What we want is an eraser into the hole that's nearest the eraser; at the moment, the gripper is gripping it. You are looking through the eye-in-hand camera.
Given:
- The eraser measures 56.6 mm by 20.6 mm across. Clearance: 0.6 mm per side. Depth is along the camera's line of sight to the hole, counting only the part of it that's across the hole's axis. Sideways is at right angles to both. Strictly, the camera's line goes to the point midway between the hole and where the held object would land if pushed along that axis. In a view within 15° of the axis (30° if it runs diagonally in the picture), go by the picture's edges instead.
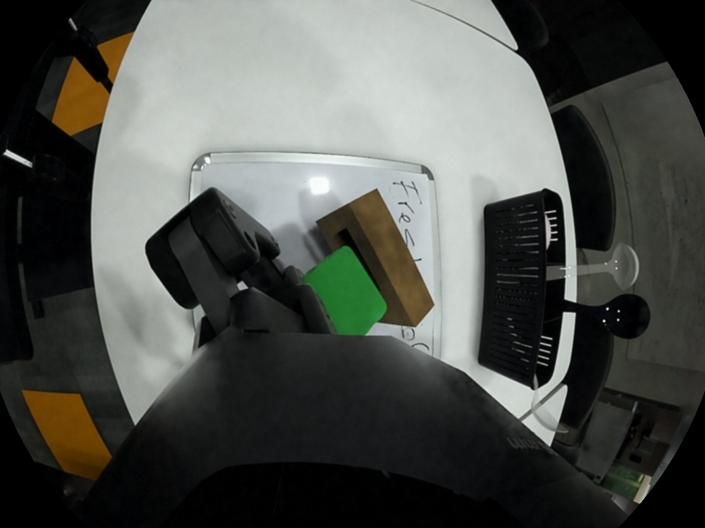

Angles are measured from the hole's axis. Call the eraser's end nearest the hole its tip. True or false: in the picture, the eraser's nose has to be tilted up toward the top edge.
False

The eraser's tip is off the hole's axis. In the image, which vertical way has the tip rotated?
Up

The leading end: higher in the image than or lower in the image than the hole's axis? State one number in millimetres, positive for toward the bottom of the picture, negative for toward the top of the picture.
+12

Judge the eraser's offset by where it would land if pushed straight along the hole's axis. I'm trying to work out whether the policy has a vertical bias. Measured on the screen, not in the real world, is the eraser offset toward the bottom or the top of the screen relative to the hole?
Bottom

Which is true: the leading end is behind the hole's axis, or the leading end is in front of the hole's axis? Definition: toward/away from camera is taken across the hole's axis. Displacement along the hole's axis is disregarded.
In front

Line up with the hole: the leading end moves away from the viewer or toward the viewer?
Away

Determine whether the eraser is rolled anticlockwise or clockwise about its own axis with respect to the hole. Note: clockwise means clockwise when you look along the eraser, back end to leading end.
Anticlockwise

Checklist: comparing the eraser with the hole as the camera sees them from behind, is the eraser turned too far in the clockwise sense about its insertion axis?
No

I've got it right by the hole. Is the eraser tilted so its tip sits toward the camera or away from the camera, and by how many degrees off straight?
Tip away from the camera, 4°

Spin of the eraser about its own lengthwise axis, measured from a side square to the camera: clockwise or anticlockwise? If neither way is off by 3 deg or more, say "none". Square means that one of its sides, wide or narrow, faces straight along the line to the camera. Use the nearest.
Clockwise

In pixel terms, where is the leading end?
[361, 278]

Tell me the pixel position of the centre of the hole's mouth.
[356, 261]

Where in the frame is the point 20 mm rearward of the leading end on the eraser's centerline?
[343, 294]

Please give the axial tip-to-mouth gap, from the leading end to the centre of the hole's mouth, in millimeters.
16

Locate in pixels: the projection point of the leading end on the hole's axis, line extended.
[342, 272]

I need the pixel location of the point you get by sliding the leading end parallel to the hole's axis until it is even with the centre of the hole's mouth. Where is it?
[375, 267]

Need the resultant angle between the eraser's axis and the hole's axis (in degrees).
5
